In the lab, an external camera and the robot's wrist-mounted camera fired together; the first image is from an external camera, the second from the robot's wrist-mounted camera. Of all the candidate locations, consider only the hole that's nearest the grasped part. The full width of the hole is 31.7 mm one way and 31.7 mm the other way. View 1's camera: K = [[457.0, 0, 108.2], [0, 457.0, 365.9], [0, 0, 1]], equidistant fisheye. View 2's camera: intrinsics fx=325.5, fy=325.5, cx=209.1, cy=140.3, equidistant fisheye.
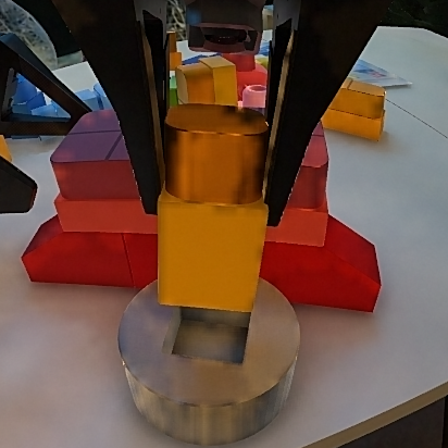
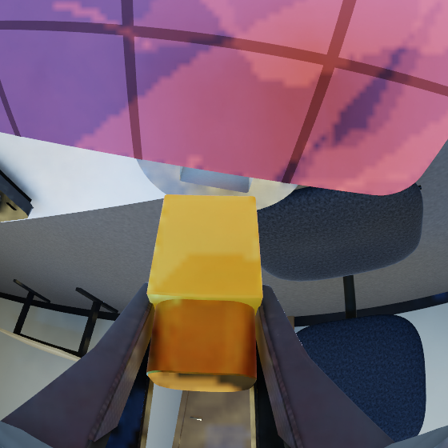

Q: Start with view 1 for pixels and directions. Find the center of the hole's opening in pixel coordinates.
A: (208, 326)
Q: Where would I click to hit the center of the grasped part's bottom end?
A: (207, 279)
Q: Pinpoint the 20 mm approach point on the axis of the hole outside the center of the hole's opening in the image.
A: (206, 290)
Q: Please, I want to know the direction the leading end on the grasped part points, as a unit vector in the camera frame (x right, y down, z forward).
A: [0.07, 0.67, 0.74]
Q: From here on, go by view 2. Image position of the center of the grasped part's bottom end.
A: (210, 223)
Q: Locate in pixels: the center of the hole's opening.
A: (218, 164)
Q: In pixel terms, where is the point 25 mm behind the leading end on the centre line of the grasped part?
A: (207, 283)
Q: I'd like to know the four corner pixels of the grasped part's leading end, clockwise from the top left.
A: (163, 193), (256, 195), (249, 247), (172, 245)
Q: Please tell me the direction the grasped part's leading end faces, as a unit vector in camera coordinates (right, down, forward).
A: [0.04, -0.60, 0.80]
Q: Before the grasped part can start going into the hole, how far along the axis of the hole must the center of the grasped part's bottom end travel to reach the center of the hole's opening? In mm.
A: 27.6 mm
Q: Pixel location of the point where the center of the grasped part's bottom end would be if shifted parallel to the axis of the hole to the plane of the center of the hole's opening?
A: (219, 168)
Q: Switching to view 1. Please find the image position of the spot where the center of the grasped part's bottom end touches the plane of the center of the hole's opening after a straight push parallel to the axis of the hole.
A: (209, 331)
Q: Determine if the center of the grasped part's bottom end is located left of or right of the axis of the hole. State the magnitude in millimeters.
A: right, 0.3 mm
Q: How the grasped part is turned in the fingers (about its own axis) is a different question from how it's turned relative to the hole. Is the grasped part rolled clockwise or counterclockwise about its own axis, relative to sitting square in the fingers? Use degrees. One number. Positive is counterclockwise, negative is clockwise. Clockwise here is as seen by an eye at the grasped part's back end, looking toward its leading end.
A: +2
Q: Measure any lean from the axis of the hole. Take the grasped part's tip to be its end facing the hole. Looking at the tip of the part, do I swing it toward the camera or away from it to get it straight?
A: Away
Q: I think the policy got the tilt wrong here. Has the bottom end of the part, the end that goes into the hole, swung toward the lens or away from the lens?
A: toward
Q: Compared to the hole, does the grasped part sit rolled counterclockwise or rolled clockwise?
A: counterclockwise
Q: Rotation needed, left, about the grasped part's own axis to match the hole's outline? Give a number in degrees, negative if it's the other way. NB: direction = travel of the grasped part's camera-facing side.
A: +8
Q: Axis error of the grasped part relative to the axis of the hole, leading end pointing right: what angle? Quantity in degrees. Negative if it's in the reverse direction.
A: -6
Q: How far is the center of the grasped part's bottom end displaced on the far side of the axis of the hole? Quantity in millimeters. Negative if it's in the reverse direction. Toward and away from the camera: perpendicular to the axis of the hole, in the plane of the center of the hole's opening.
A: -2.3
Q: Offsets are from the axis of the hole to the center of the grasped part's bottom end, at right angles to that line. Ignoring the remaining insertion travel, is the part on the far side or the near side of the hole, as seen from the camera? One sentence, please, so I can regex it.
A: It is on the near side.
